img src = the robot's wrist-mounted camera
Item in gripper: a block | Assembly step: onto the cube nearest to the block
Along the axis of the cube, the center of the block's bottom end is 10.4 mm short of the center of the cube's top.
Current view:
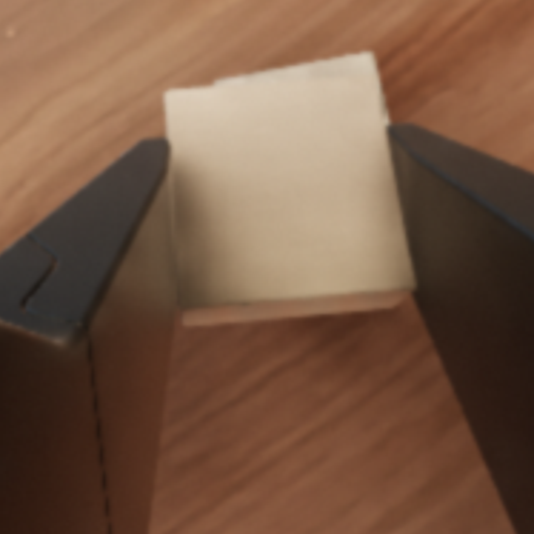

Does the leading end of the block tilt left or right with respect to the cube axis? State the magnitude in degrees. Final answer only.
left, 11°
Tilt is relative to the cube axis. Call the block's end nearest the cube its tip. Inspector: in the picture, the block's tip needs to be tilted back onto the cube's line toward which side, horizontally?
Right
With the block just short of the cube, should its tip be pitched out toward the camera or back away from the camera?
Out toward the camera
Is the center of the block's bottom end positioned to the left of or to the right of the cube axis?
left
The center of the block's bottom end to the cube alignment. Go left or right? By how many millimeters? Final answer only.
right, 8.2 mm
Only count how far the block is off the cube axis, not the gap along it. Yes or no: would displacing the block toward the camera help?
No
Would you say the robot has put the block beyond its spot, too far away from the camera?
No
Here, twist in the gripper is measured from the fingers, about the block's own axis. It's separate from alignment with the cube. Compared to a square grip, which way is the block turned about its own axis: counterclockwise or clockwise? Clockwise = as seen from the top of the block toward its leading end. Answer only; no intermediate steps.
counterclockwise
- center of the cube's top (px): (302, 139)
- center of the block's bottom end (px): (275, 213)
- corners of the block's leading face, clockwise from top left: (169, 128), (358, 112), (395, 309), (182, 327)
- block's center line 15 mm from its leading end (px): (283, 183)
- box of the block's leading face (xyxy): [169, 112, 395, 327]
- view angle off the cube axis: 26°
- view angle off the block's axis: 15°
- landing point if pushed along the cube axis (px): (287, 237)
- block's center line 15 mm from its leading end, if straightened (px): (255, 172)
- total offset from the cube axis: 16.4 mm
